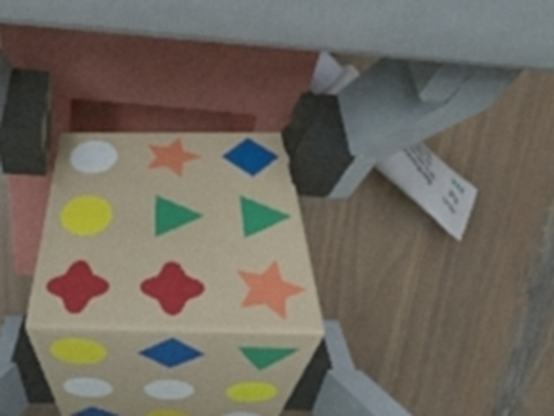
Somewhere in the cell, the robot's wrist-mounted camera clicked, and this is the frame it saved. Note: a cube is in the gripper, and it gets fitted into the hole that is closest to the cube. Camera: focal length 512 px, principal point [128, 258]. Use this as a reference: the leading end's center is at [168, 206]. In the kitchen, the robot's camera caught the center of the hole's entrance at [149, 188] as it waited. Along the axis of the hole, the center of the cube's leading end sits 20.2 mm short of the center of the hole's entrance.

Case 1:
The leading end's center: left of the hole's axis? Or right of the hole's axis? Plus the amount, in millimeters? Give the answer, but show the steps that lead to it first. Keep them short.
Leading end at [168, 206], hole at [149, 188]
Gap along the axis ≈ 20.2 mm
Pushed straight in, it lands at [164, 170]
Its miss has a component of 16.2 px right
Scale that way ≈ 3.05 px/mm
Offset = 16.2 / 3.05 = 5.3 mm
=> right, 5.3 mm

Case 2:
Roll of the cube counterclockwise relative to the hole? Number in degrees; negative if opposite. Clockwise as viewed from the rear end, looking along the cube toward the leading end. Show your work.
Across its leading end, its midline runs from [73, 206] to [265, 207]
Matched to the hole, that would run from [73, 197] to [262, 215]
So it's rolled about 8° counterclockwise
=> 8

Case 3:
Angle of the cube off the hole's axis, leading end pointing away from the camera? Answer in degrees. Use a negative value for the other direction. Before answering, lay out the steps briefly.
If it were straight, the cube would be seen about 36° from end-on
It's seen about 48° from end-on
Its rear end leans 48 - 36 = 12° away from the camera, so its leading end points toward the camera
=> -12

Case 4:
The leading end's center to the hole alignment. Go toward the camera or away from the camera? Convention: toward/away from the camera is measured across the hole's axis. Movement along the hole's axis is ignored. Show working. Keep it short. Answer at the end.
Leading end at [168, 206], hole at [149, 188]
Gap along the axis ≈ 20.2 mm
Pushed straight in, it lands at [164, 170]
Its miss has a component of 16.7 px toward the camera
Scale that way ≈ 2.59 px/mm
Offset = 16.7 / 2.59 = 6.4 mm
=> away

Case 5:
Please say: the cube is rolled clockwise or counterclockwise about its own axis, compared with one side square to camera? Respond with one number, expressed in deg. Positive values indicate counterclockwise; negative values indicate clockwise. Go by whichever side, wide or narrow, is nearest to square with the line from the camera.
-1

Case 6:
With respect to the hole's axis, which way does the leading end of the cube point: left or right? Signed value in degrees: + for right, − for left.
4

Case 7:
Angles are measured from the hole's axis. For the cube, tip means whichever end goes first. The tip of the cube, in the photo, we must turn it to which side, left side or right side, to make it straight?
left

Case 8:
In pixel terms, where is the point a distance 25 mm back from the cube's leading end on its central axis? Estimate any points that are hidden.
[168, 276]

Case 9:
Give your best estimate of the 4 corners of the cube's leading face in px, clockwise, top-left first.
[59, 131], [285, 130], [250, 263], [84, 261]

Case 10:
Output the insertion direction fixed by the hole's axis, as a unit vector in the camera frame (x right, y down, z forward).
[0.00, -0.66, 0.75]

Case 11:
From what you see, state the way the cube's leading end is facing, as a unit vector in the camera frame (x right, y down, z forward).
[0.05, -0.80, 0.59]
